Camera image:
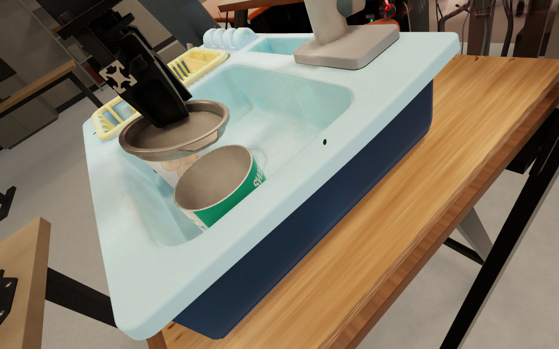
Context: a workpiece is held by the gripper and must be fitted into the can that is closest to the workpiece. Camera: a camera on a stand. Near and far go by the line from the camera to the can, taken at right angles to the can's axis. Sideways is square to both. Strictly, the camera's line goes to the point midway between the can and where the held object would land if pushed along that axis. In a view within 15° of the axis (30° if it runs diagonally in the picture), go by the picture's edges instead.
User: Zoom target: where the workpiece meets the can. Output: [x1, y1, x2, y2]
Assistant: [80, 30, 300, 250]
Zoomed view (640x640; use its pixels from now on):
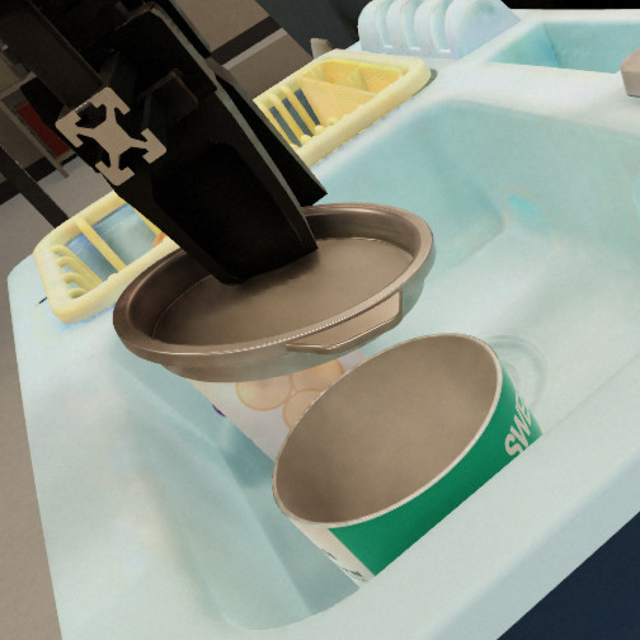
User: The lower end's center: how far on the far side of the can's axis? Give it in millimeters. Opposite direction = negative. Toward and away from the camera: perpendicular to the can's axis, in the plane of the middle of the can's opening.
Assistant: 0.4
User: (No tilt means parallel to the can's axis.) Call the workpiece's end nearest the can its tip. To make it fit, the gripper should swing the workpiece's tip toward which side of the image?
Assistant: Right
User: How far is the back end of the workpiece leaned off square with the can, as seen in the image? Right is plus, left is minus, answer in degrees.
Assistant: 16°
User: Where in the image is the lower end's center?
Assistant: (292, 305)
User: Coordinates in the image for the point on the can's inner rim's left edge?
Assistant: (279, 499)
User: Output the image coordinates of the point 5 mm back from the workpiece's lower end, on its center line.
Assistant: (284, 283)
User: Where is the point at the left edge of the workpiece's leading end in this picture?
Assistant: (154, 357)
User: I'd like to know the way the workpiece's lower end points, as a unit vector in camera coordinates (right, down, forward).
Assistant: [0.12, 0.78, 0.61]
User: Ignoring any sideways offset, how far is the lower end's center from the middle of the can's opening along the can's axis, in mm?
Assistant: 34.6 mm
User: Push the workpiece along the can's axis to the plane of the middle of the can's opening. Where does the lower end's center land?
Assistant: (383, 419)
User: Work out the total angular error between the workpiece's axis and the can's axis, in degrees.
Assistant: 16 degrees
